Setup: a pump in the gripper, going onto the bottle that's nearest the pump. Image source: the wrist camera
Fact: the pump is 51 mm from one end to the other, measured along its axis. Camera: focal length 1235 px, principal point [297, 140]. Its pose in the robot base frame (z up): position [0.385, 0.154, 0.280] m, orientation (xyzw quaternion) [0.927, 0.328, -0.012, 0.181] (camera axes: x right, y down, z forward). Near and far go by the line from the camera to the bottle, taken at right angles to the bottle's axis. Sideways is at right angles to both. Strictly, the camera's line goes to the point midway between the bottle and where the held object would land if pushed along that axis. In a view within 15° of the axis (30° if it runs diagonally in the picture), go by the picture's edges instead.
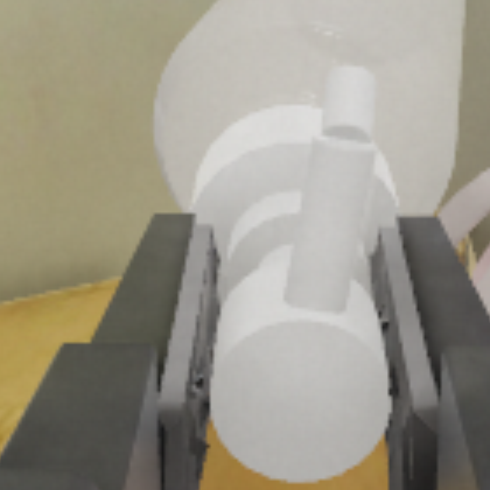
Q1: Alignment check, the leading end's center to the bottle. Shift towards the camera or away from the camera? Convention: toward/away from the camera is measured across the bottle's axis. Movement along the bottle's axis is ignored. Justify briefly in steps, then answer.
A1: Leading end at [293, 200], bottle at [289, 167]
Gap along the axis ≈ 18.2 mm
Pushed straight on, it lands at [312, 151]
Its miss has a component of 23.2 px towards the camera
Scale that way ≈ 6.7 px/mm
Offset = 23.2 / 6.7 = 3.5 mm
Answer: away
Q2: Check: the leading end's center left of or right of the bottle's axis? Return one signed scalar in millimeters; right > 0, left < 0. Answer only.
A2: +2.2
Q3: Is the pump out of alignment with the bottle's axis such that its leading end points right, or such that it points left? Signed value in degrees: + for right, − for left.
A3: -7
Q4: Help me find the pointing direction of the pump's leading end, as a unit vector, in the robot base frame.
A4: [-0.09, -0.16, -0.98]
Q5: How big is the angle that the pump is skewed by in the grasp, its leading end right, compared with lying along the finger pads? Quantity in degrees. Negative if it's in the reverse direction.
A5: -1
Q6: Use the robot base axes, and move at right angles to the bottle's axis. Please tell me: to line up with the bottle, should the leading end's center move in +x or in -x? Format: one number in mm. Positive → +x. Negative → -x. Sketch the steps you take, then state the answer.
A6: Move right ≈ -2.2 mm, along [0.96, 0.30, 0.00]
Move away from the camera ≈ 3.5 mm, along [0.30, -0.96, 0.00]
x: -2.2 × 0.96 + 3.5 × 0.3 = -1.1 mm
Answer: -1.1
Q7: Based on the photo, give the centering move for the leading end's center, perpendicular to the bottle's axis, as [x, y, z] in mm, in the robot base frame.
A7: [-1.0, -3.9, 0.0]
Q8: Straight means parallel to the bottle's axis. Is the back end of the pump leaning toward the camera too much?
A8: Yes
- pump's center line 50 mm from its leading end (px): [306, 382]
